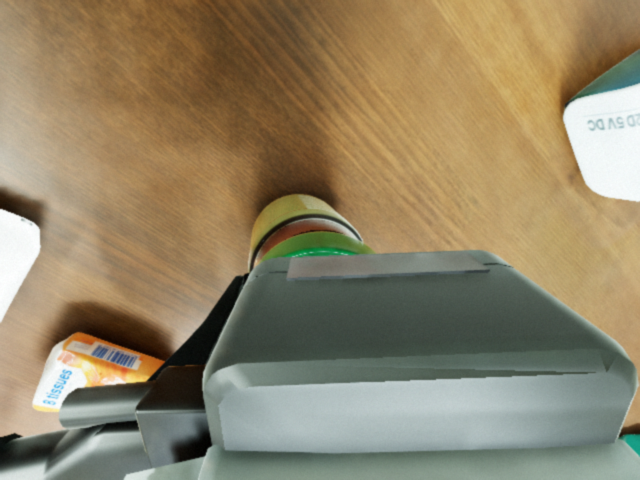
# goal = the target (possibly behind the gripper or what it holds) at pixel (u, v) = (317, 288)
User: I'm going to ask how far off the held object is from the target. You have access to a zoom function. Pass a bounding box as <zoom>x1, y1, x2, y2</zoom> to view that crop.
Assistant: <zoom>160, 160, 410, 410</zoom>
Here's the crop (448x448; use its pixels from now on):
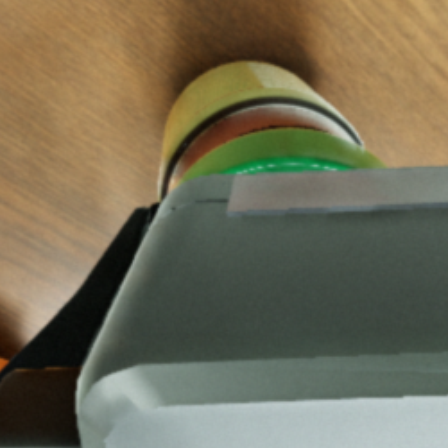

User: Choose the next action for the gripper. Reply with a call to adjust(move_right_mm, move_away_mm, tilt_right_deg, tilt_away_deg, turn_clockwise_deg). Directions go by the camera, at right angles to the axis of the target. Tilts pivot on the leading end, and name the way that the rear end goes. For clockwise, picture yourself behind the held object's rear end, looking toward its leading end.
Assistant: adjust(0.5, -1.2, 9, 2, 0)
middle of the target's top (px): (282, 231)
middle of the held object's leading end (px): (289, 253)
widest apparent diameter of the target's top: 223 px
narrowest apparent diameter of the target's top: 196 px
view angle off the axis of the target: 29°
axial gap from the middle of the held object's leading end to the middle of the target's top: 9.6 mm
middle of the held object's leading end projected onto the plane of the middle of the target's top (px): (282, 235)
